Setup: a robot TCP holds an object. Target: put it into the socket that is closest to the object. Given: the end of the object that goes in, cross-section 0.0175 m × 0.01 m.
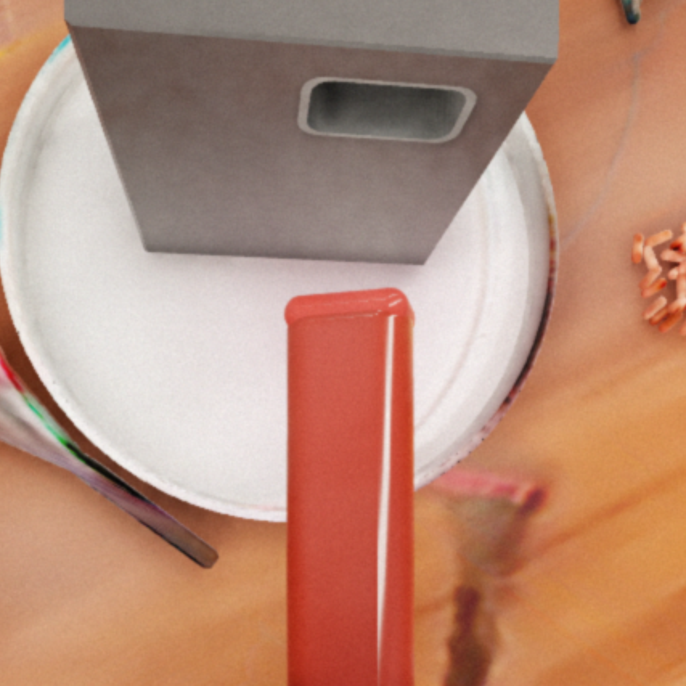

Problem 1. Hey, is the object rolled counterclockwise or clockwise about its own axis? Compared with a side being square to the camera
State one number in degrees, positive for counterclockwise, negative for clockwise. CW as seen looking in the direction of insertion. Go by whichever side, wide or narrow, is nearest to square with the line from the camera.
14
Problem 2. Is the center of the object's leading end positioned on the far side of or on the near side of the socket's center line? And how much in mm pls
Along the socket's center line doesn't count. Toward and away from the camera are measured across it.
5.8 mm to the near side
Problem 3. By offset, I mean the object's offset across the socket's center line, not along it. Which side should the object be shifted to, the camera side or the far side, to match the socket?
The far side, 5.8 mm.
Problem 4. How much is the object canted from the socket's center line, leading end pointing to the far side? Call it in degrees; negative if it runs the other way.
4
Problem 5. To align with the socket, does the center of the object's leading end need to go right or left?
right
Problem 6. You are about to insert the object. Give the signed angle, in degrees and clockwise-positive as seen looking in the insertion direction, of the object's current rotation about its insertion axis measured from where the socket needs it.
-21°
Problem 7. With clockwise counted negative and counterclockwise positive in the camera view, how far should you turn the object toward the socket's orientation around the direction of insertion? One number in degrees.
-21°
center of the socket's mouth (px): (384, 112)
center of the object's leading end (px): (350, 299)
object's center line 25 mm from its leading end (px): (350, 477)
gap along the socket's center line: 28.4 mm
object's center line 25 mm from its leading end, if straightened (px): (349, 479)
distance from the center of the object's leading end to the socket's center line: 7.5 mm
